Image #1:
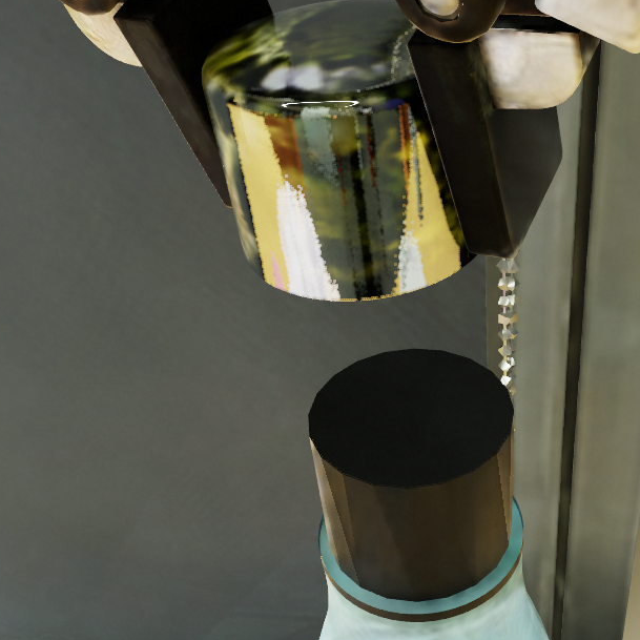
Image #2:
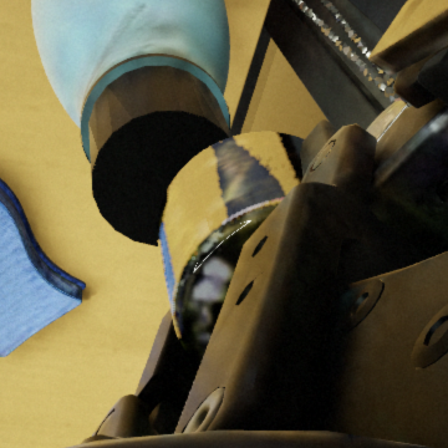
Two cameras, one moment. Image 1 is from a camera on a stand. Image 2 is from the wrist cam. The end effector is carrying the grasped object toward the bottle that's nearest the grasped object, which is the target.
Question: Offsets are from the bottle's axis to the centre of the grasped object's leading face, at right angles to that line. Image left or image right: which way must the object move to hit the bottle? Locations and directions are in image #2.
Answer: Image left
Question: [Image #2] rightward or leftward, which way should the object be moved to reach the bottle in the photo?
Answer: leftward
